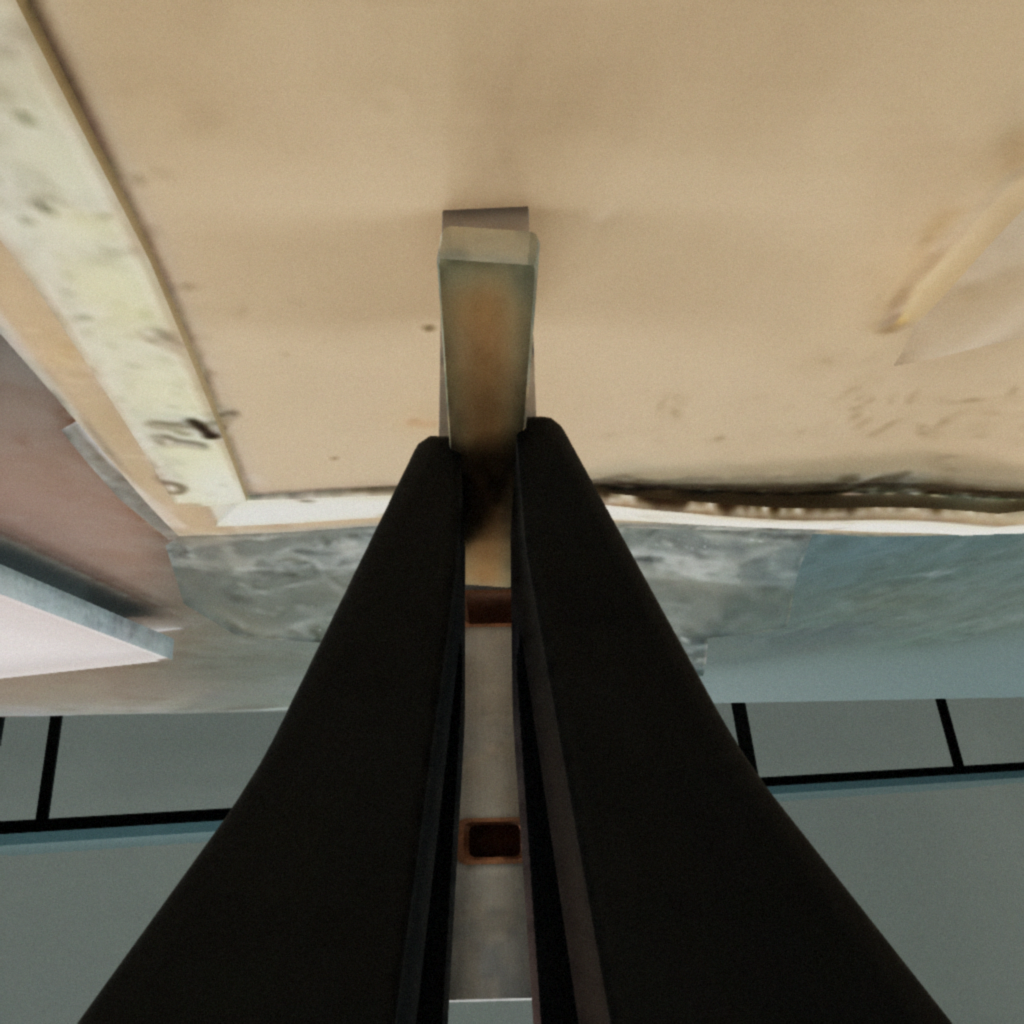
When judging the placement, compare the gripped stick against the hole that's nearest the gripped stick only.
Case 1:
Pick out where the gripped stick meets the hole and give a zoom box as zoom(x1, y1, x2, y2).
zoom(290, 360, 600, 670)
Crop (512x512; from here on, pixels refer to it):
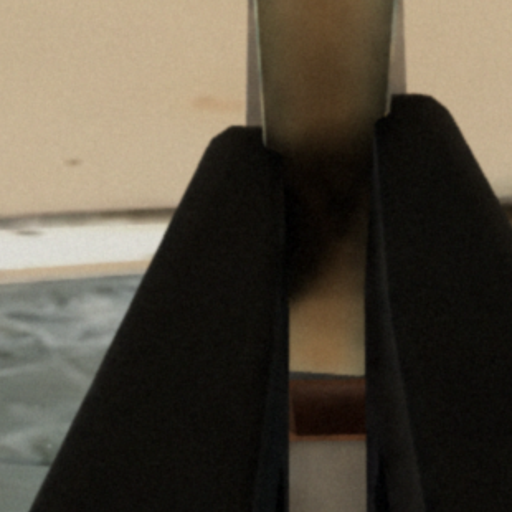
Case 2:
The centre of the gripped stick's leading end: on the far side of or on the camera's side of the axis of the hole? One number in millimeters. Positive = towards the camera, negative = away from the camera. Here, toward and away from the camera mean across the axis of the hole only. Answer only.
-0.2
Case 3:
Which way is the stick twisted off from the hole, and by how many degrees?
Clockwise, 5.2°
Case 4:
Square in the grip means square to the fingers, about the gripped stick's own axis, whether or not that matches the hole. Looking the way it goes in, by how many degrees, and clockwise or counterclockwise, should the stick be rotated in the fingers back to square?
It should be rotated 5.0° counterclockwise back to square.
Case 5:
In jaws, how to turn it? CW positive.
-5.0°
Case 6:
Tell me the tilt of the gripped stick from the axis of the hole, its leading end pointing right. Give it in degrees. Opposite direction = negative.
-1.3
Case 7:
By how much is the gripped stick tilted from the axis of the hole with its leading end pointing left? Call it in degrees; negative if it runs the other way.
1.3
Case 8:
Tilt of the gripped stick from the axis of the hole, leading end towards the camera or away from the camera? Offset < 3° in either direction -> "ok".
towards
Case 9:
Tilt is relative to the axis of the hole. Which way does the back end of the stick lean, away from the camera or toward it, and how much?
Away from the camera, 7.0 degrees.
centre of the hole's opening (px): [332, 409]
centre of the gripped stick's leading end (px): [325, 355]
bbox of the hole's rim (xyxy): [287, 384, 377, 435]
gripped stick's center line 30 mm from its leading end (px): [327, 58]
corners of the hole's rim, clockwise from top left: [287, 385], [376, 384], [377, 434], [287, 435]
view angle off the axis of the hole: 15.6°
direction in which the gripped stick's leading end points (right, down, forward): [-0.03, 0.49, 0.87]
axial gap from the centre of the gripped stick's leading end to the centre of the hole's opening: 11.9 mm
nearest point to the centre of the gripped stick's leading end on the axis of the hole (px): [330, 358]
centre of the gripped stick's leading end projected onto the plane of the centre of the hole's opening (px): [328, 406]
